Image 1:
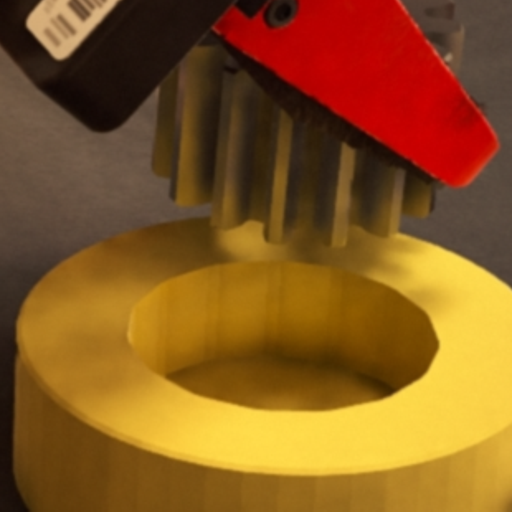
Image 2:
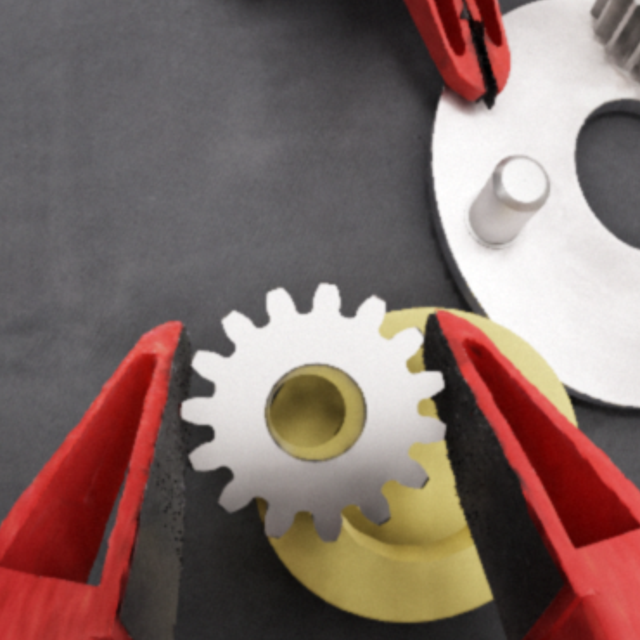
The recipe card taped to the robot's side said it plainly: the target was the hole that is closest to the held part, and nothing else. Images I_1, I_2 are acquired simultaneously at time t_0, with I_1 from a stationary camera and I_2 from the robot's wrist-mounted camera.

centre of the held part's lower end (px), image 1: (297,170)
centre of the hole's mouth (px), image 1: (283,333)
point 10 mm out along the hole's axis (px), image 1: (287,269)
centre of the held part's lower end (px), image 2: (307,410)
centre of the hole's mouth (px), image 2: (425,469)
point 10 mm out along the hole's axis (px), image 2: (433,474)
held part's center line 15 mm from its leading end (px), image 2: (312,411)
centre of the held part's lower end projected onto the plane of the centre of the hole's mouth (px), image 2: (309,410)
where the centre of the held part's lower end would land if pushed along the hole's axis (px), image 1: (293,237)
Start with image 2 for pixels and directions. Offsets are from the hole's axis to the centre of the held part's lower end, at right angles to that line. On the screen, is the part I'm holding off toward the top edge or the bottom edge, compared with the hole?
top
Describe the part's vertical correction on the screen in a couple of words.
Move it down
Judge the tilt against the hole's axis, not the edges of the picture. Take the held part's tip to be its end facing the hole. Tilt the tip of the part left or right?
Right
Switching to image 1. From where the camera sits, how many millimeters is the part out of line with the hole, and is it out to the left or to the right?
0.7 mm, to the right
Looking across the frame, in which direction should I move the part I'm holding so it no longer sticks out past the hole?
To the left.
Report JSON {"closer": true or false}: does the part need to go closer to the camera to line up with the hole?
{"closer": true}
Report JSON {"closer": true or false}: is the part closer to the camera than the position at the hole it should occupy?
{"closer": false}
